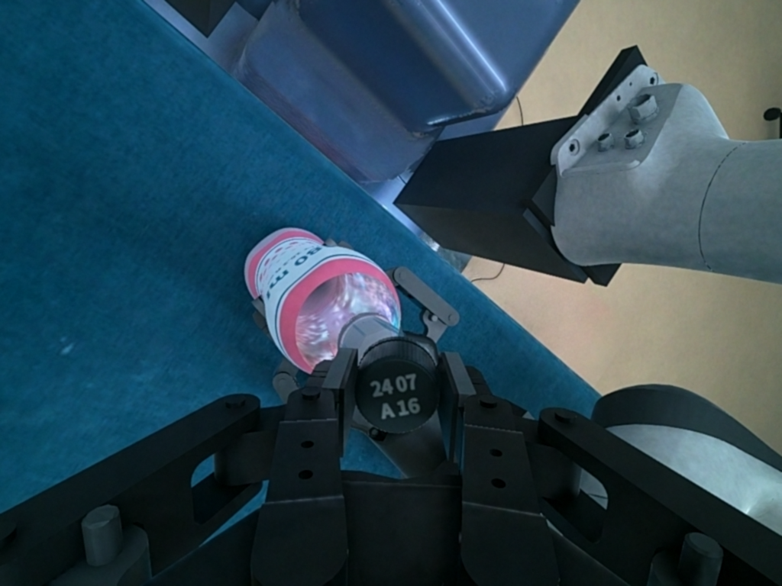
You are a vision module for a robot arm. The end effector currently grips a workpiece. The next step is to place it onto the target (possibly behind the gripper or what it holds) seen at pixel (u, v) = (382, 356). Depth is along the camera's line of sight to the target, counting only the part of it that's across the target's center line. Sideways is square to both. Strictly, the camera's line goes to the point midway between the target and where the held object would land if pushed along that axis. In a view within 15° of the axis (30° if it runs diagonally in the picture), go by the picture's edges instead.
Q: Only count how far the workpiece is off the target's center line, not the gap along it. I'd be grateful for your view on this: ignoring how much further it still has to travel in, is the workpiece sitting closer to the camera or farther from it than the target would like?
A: farther

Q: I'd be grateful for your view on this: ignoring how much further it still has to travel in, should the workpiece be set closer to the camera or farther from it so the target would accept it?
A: closer

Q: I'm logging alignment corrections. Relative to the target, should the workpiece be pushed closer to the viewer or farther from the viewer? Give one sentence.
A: It should be pushed closer to the viewer.

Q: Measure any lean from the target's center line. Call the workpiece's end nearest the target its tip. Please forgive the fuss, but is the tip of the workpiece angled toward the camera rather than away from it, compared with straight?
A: No

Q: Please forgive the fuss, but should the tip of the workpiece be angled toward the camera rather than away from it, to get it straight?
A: Yes

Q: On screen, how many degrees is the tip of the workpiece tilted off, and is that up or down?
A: 19°, up

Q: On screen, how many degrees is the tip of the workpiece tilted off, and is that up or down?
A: 19°, up

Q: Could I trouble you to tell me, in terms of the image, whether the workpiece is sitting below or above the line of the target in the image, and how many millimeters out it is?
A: Below, 1 mm

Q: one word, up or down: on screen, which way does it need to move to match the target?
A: up
